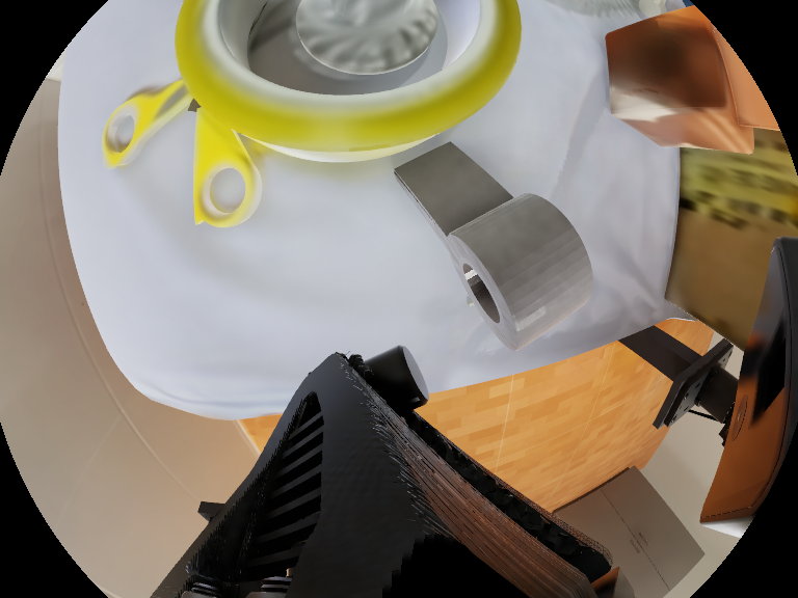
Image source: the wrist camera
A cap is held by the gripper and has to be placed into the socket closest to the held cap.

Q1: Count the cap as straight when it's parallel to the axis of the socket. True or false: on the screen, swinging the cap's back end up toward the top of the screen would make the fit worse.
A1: True
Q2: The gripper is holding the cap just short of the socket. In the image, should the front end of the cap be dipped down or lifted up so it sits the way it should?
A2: up
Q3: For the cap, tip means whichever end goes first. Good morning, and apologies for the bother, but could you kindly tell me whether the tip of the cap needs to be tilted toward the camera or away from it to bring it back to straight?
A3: Away
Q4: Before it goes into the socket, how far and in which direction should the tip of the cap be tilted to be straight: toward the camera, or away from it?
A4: 2.6° away from the camera
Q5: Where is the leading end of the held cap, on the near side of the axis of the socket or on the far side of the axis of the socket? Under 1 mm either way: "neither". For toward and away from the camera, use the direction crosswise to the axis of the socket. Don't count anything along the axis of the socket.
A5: Near side
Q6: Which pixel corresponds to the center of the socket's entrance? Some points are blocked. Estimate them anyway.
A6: (480, 293)
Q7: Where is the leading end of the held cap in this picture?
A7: (416, 372)
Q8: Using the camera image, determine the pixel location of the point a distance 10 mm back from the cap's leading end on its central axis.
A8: (383, 387)
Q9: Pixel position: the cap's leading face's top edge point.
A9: (402, 342)
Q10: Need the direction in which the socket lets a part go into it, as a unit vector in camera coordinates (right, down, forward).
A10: [0.86, -0.50, -0.04]
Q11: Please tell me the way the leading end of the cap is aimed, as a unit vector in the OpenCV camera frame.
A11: [0.89, -0.44, -0.10]
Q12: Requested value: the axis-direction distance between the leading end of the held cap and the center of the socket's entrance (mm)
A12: 26.8
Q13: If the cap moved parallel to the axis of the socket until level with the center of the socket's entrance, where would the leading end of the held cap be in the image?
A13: (501, 322)
